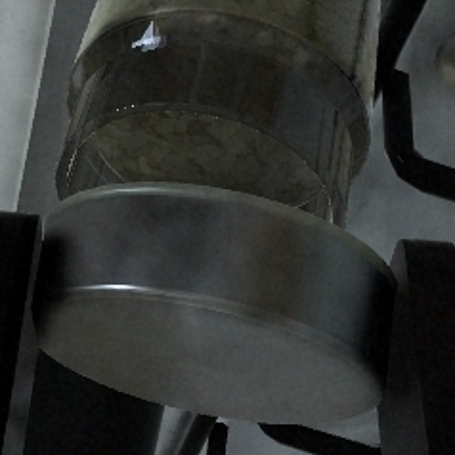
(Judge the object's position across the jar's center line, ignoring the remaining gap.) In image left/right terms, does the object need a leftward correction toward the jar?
Yes
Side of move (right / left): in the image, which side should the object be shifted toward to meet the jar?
Left
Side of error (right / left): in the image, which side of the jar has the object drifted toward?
Right
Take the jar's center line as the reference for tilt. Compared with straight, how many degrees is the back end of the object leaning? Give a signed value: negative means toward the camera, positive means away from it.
+14°
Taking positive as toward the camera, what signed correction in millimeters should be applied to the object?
+3 mm
